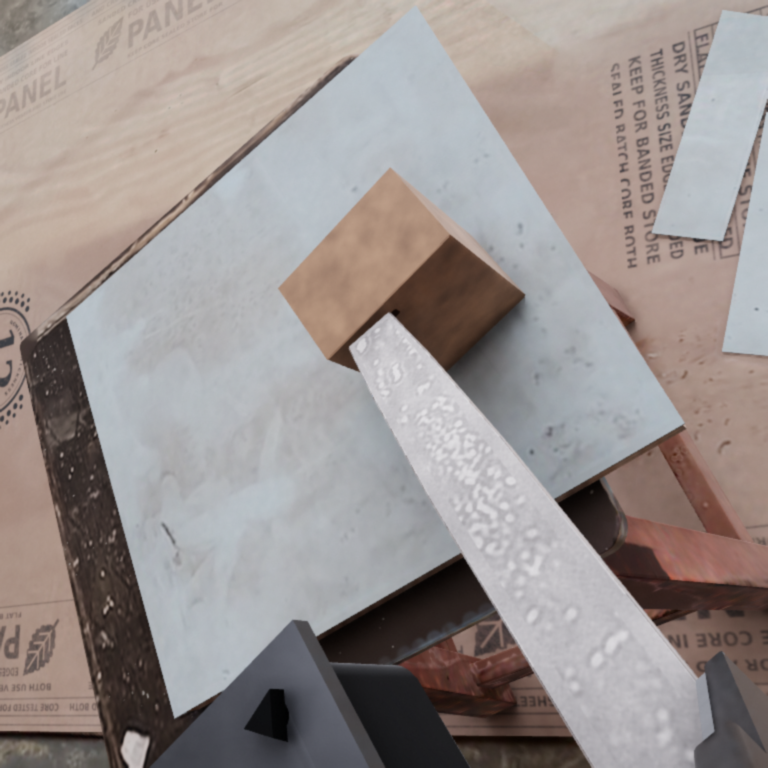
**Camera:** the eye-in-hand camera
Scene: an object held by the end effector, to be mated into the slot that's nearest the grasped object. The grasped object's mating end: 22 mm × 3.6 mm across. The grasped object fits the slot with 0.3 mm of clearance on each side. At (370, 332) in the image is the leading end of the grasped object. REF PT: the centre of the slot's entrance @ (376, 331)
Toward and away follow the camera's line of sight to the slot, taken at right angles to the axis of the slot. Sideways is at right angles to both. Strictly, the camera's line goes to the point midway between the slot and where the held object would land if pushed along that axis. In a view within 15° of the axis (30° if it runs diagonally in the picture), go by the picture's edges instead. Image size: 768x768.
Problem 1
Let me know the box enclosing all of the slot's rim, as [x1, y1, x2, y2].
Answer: [351, 308, 400, 354]

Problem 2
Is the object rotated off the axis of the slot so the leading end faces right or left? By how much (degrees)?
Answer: right, 0.6 degrees

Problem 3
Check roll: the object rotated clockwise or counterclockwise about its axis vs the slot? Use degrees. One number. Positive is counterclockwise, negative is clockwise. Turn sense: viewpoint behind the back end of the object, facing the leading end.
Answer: -9.4

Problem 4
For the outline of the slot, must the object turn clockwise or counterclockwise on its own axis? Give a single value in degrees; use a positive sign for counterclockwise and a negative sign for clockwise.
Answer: +9.4

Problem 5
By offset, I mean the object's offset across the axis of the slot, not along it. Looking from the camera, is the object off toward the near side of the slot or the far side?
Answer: Near side

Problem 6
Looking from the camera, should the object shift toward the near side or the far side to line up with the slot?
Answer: Far side

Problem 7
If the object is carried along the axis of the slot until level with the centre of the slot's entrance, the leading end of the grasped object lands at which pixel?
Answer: (366, 325)

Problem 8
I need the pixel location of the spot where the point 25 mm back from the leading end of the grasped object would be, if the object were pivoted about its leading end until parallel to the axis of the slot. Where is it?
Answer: (408, 382)

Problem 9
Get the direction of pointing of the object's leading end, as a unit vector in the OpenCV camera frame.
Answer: [-0.36, -0.54, 0.76]

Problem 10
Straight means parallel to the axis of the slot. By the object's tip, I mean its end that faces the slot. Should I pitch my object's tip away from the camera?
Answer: No.

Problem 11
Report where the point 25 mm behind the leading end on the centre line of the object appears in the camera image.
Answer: (397, 369)
